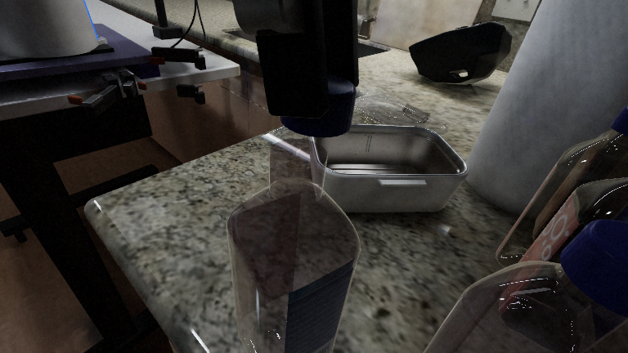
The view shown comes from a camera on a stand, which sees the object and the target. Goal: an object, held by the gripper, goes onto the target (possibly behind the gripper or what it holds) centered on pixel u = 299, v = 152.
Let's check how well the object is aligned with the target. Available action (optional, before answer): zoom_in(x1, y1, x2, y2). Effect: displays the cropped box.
zoom_in(220, 70, 370, 220)
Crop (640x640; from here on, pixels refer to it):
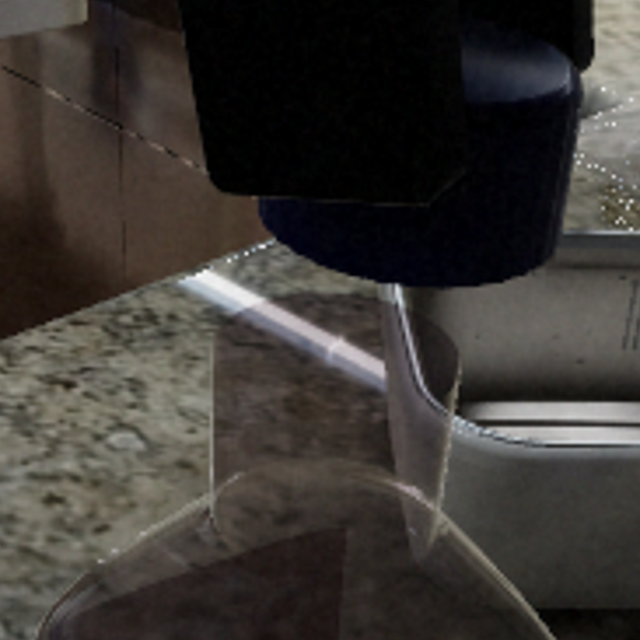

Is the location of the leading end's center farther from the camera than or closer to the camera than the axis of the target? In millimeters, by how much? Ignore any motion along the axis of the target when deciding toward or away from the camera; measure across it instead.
farther, 7.5 mm
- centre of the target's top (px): (338, 353)
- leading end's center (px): (409, 214)
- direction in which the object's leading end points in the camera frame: [-0.11, 0.80, 0.58]

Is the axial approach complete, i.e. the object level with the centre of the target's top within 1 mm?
no
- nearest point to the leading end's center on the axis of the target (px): (346, 242)
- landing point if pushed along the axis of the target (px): (398, 321)
